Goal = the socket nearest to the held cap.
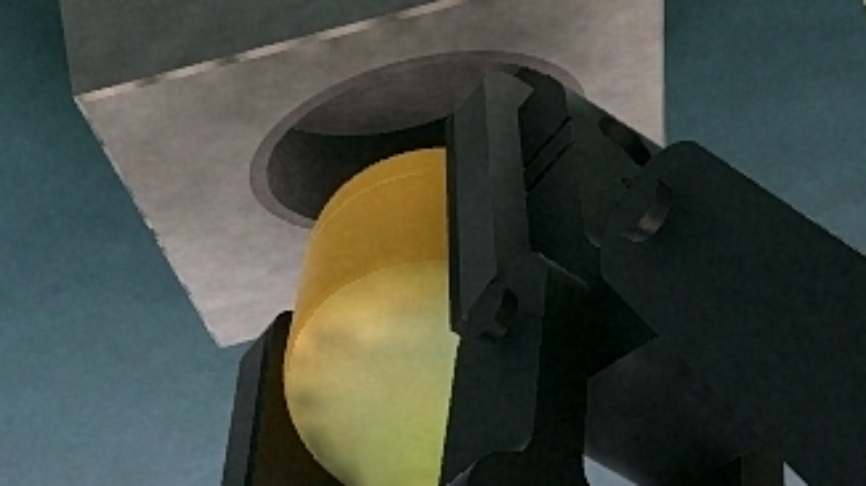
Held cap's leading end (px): (454, 277)
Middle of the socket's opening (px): (420, 148)
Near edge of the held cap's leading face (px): (441, 145)
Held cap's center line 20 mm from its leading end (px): (440, 391)
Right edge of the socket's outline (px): (571, 108)
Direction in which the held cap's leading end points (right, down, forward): [0.09, -0.41, 0.91]
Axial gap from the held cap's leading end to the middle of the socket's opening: 16.5 mm
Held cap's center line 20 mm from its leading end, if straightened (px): (500, 454)
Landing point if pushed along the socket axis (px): (420, 145)
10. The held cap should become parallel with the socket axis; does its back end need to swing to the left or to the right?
Right
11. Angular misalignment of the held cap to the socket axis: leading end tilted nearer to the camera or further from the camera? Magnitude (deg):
Further, 34°
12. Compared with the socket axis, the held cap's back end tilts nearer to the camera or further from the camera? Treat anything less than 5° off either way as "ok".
Nearer
